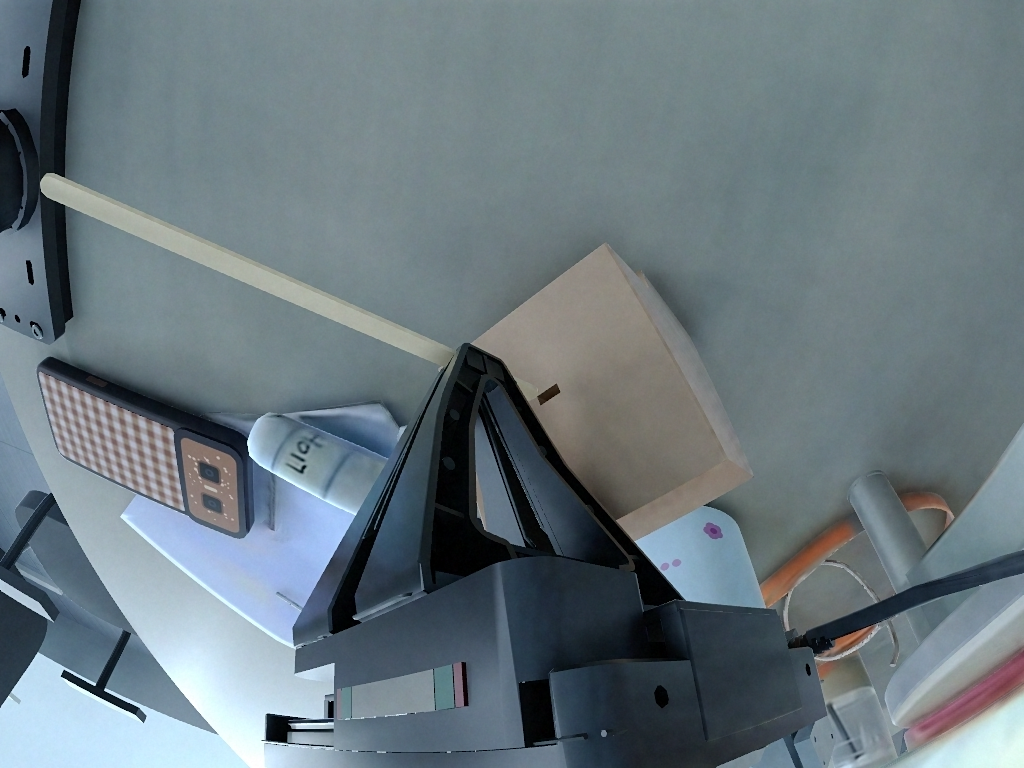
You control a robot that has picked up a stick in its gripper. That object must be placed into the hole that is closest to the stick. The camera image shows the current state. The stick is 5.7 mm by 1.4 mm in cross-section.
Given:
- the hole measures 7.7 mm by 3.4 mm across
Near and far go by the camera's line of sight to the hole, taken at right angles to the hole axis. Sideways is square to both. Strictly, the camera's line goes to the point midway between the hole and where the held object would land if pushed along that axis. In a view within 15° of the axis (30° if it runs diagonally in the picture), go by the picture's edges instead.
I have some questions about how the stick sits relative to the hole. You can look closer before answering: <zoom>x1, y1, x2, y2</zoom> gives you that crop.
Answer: <zoom>490, 340, 590, 440</zoom>
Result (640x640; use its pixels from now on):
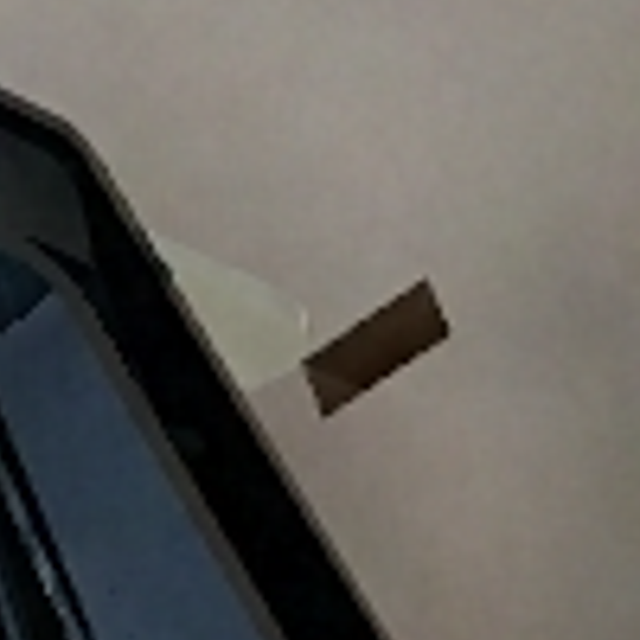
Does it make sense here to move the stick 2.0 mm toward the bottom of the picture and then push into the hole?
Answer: No. That move goes the wrong way. Swing the stick's back end 15° toward the viewer, pivoting on its leading end. Roll it 4° anticlockwise, as seen from its back end. Shift the stick 2.0 mm toward the top of the picture. Then guide it straight in.
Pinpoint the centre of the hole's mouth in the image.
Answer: (375, 348)
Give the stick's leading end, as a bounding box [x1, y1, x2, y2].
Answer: [254, 317, 330, 397]
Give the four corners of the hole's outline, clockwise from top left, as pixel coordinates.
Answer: (300, 361), (427, 276), (452, 335), (323, 420)
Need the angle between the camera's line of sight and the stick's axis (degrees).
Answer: 52°
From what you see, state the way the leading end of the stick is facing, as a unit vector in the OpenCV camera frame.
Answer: [0.75, 0.33, 0.57]
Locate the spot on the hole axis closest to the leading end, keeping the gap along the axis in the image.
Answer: (310, 316)
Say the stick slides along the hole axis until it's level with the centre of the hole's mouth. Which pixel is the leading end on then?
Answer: (357, 388)
